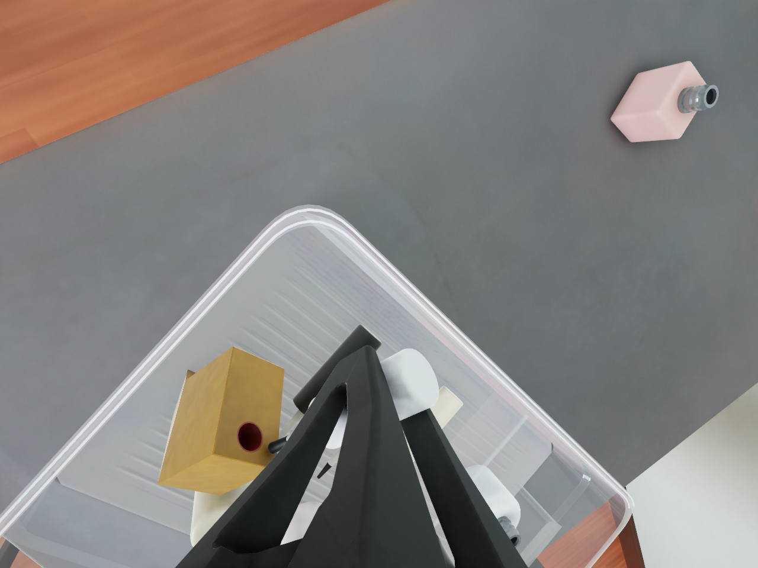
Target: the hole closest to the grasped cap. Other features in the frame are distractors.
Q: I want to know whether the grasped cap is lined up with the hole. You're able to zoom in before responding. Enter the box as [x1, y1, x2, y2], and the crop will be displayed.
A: [230, 400, 330, 500]
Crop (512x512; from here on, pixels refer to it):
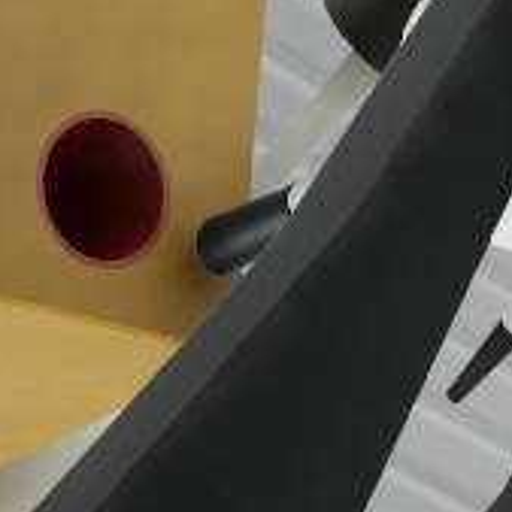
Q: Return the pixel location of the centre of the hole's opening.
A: (104, 188)
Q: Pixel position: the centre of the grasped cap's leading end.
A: (220, 246)
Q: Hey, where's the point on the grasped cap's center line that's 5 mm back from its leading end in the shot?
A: (262, 225)
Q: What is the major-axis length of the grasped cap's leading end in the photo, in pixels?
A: 64
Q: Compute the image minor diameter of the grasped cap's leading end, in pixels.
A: 50
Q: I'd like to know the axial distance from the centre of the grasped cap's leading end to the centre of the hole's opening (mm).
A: 1.8
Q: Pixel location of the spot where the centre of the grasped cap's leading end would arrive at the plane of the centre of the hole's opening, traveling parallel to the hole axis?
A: (204, 253)
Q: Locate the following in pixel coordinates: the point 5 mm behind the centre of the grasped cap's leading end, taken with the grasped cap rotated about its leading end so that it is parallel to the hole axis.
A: (263, 224)
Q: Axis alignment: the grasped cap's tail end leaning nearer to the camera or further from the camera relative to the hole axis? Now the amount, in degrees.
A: 2° nearer
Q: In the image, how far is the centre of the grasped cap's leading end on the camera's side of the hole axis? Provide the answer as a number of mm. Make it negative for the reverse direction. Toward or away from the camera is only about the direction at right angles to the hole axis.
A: -6.1
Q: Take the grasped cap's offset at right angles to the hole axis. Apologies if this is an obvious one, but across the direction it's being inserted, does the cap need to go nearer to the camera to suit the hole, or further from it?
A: nearer
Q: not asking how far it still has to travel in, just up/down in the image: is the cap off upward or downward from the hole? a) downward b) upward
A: a
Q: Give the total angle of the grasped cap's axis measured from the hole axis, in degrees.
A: 2
